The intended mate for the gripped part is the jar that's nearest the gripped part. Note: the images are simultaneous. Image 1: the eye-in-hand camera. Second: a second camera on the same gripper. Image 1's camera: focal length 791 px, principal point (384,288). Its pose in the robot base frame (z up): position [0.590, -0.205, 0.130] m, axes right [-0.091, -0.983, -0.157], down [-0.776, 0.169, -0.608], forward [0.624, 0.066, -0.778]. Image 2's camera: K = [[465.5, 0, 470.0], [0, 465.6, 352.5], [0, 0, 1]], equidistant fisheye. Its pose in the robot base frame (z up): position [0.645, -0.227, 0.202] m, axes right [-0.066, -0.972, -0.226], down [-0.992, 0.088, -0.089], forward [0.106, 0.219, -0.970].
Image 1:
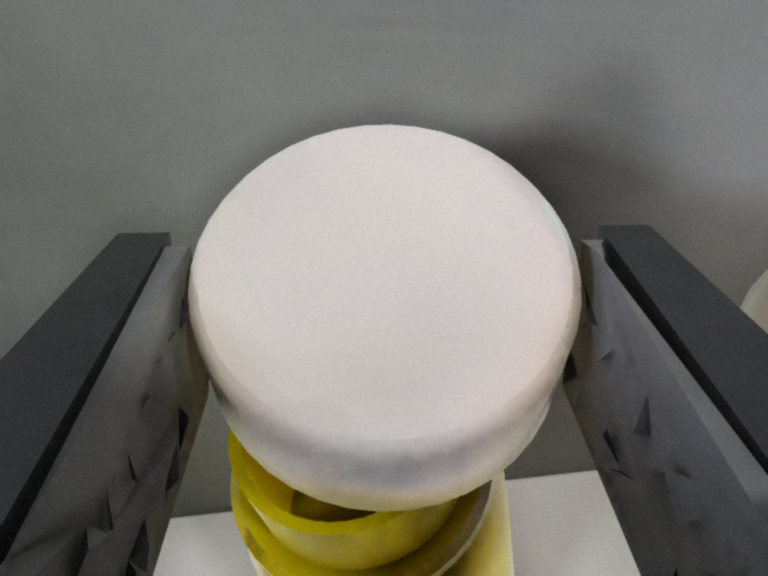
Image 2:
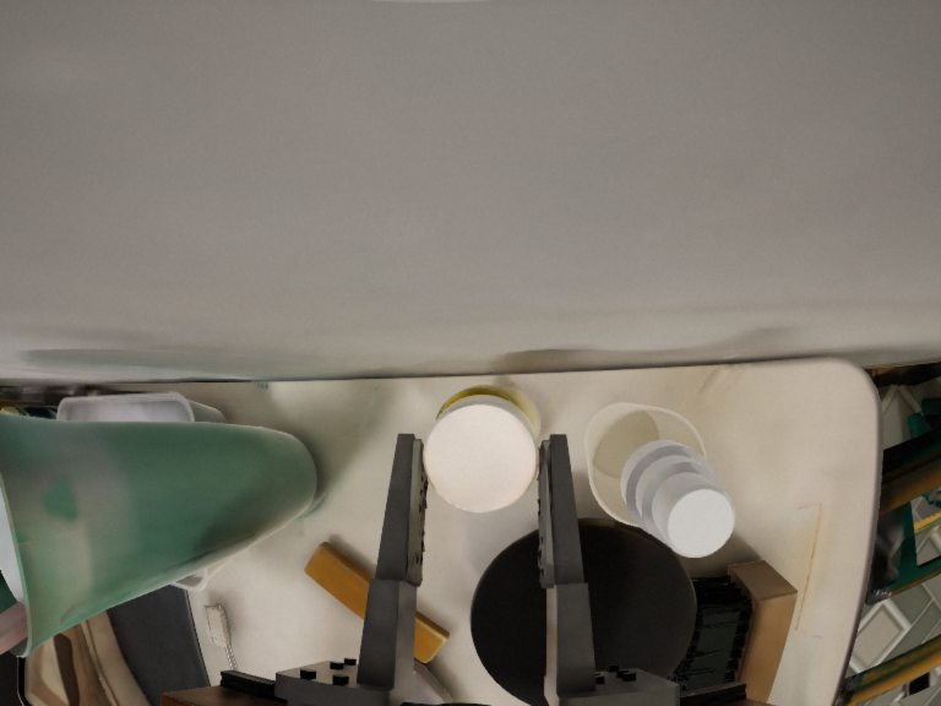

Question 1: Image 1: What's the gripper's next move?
Tilt the gripped part's tail end 7 degrees left and 9 degrees to the far side, pivoting on its leading end. Shift the gripped part 7 mm left and 4 mm to the far side. Then guide it straight on.
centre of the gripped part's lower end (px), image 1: (384,346)
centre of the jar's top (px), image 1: (341,420)
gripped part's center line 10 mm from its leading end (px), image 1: (384,289)
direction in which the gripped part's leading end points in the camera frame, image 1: [0.00, 0.53, 0.85]
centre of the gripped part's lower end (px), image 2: (483,447)
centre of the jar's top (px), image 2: (470,436)
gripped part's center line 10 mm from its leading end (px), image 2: (481,455)
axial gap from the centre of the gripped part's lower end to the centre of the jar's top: 16 mm
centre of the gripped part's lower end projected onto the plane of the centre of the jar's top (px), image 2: (493,442)
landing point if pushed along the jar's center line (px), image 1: (408,428)
